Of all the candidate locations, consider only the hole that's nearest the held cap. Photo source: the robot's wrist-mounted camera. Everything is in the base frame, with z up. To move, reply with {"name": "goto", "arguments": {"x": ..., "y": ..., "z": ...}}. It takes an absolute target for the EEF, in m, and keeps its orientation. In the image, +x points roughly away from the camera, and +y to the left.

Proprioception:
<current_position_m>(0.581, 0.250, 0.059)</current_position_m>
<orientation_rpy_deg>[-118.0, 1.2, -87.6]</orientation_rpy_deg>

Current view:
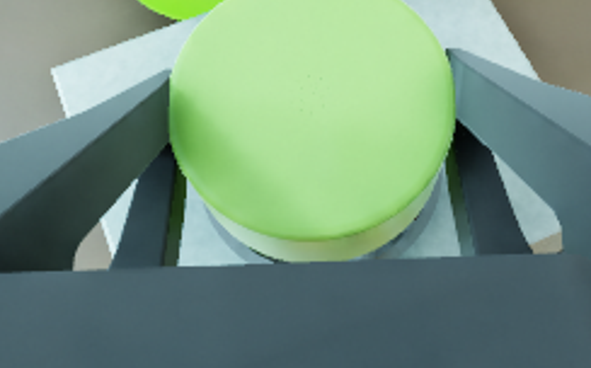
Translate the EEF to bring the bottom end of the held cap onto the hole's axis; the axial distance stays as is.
{"name": "goto", "arguments": {"x": 0.586, "y": 0.250, "z": 0.059}}
